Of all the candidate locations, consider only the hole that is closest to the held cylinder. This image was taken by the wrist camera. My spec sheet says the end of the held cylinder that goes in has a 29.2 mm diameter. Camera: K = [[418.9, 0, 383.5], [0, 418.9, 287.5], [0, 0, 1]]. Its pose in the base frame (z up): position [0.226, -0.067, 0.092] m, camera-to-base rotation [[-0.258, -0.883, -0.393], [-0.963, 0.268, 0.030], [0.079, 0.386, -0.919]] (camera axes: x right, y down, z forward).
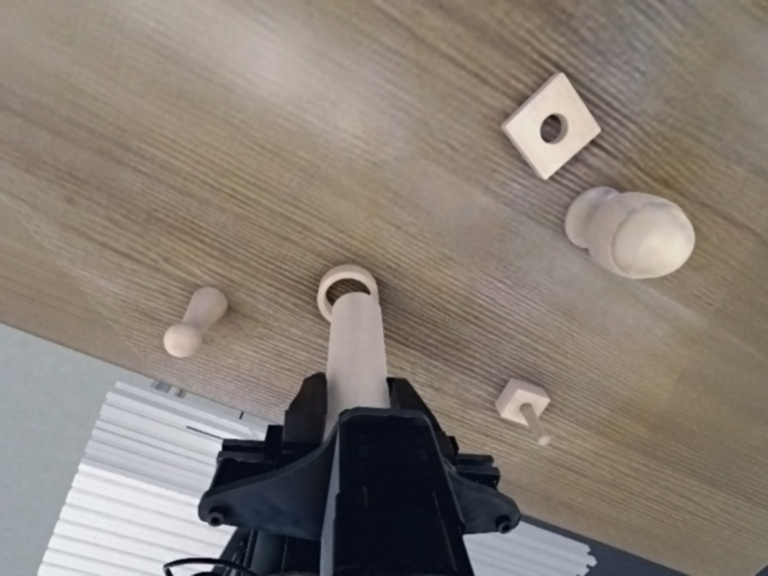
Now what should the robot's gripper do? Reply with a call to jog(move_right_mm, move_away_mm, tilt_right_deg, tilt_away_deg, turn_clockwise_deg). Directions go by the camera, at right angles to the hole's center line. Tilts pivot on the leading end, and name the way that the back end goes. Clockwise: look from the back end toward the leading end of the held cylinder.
jog(-5.1, 5.6, 1, -8, 0)

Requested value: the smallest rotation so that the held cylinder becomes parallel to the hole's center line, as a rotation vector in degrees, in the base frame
[3, 7, 0]

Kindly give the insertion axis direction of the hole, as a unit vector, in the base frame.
[0.00, 0.00, -1.00]

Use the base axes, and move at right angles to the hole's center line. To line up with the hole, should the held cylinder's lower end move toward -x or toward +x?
-x

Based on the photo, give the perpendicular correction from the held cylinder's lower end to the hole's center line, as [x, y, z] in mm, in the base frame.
[-4.0, 6.4, 0.0]

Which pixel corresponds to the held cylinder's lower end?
[356, 312]

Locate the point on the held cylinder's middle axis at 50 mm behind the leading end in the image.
[356, 369]

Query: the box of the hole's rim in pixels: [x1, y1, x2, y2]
[324, 278, 371, 321]

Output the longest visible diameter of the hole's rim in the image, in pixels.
48 px

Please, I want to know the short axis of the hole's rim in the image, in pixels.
43 px

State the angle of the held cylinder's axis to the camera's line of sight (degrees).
33.9°

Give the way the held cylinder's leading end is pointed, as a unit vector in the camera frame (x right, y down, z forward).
[-0.06, -0.51, 0.86]

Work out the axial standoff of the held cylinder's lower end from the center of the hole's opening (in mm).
30.1 mm

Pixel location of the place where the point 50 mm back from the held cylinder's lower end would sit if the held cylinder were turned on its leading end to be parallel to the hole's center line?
[358, 358]
